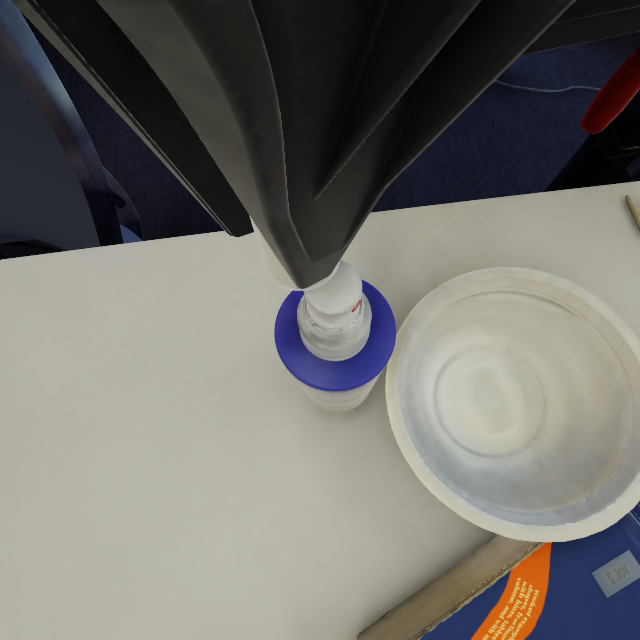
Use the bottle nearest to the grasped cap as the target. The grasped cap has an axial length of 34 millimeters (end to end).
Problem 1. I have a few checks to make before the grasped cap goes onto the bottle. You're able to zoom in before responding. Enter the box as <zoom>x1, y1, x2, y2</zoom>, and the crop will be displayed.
<zoom>220, 160, 420, 360</zoom>
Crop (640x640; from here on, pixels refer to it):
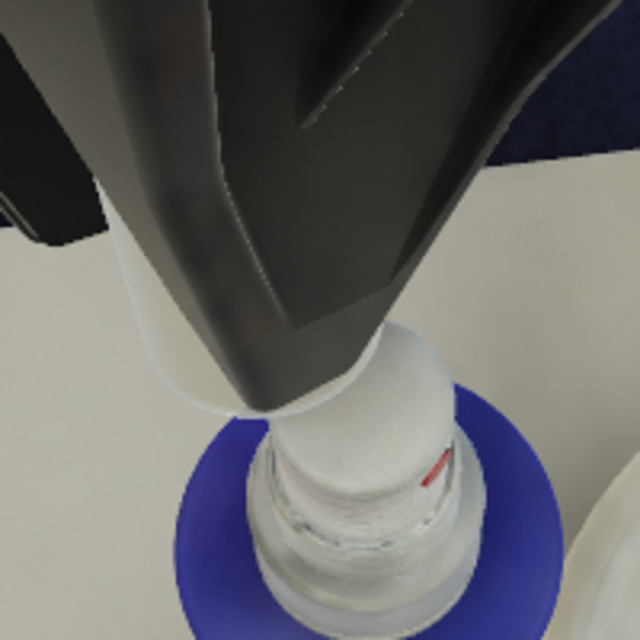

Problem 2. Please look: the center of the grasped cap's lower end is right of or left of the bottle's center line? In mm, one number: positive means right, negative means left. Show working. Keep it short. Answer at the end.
Bottom at (261, 312), bottle at (360, 400)
Gap along the axis ≈ 2.7 mm
Pushed straight on, it lands at (264, 324)
Its miss has a component of 82.6 px left
Scale that way ≈ 10.85 px/mm
Offset = 82.6 / 10.85 = 7.6 mm
So: -7.6

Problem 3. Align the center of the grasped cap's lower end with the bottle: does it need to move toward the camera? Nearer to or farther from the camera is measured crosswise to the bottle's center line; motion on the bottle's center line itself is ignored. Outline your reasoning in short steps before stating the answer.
Bottom at (261, 312), bottle at (360, 400)
Gap along the axis ≈ 2.7 mm
Pushed straight on, it lands at (264, 324)
Its miss has a component of 89.7 px away from the camera
Scale that way ≈ 10.01 px/mm
Offset = 89.7 / 10.01 = 9.0 mm
So: Yes

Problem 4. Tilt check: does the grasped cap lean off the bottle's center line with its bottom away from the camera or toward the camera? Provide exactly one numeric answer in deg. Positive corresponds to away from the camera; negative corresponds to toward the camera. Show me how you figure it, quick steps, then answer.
If it were straight, the grasped cap would be seen about 26° from end-on
It's seen about 34° from end-on
Its top leans 34 - 26 = 8° away from the camera, so its bottom points toward the camera
So: -8

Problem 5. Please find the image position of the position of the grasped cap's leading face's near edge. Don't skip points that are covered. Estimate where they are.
(277, 418)

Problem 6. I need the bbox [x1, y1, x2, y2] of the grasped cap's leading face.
[140, 213, 384, 419]

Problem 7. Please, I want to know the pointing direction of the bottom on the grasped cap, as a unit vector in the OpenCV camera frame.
[0.04, 0.42, 0.91]

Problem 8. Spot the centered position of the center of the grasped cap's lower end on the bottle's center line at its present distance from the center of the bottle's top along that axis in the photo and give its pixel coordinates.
(359, 389)

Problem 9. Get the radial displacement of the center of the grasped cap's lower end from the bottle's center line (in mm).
11.8 mm
